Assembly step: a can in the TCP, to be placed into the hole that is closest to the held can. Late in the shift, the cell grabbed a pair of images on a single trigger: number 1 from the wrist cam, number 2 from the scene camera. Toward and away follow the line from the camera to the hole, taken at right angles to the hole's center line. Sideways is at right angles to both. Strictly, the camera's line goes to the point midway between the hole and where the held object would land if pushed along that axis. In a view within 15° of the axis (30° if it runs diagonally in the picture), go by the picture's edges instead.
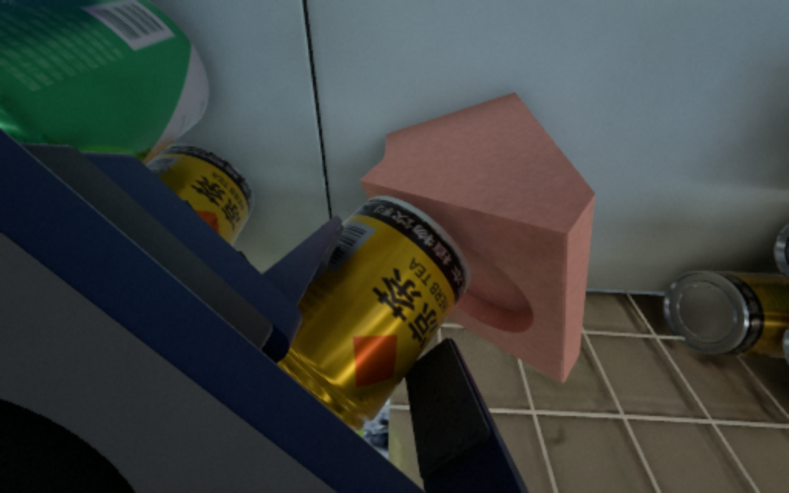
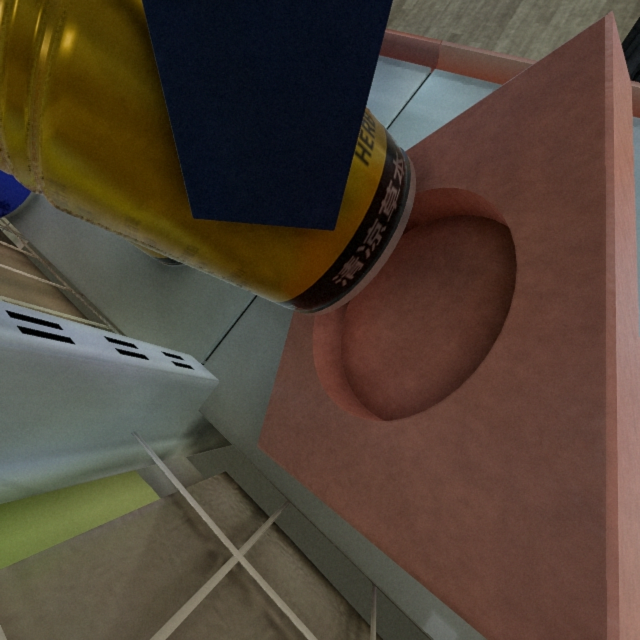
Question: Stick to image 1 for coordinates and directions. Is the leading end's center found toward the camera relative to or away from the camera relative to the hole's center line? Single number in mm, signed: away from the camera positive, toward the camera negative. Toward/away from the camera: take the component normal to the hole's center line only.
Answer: -8.1
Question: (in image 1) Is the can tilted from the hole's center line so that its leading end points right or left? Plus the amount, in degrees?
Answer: Left, 2°
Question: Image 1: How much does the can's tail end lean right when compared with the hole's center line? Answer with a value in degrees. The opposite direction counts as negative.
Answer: 2
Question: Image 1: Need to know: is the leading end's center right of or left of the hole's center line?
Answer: Left
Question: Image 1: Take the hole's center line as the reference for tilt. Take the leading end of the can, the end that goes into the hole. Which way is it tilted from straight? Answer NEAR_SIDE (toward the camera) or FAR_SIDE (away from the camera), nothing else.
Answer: FAR_SIDE
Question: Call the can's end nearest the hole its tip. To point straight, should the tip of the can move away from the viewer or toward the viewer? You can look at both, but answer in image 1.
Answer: toward
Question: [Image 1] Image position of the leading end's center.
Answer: (413, 247)
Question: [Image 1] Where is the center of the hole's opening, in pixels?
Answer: (468, 286)
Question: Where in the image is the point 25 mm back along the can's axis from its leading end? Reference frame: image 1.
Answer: (381, 284)
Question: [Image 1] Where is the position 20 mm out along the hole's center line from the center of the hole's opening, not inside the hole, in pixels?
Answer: (445, 316)
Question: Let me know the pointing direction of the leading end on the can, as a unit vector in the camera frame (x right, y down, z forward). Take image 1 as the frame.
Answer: [0.62, -0.68, 0.39]
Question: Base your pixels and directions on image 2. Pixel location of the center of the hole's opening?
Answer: (382, 298)
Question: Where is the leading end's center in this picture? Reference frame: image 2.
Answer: (337, 233)
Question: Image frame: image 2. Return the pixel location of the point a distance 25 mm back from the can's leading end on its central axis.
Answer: (280, 193)
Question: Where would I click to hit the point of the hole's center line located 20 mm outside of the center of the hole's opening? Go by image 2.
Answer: (329, 269)
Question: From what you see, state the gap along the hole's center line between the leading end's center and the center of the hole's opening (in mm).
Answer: 6.5 mm
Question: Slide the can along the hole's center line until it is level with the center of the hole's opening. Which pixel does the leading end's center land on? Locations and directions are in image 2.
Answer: (350, 241)
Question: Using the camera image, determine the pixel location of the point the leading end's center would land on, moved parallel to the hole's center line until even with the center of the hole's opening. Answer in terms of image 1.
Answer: (421, 239)
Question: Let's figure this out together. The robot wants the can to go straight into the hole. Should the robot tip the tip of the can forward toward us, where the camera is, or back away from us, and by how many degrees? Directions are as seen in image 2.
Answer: Forward toward us, 2 degrees.
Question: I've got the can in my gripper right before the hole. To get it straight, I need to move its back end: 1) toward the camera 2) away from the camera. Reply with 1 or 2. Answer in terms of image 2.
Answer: 2
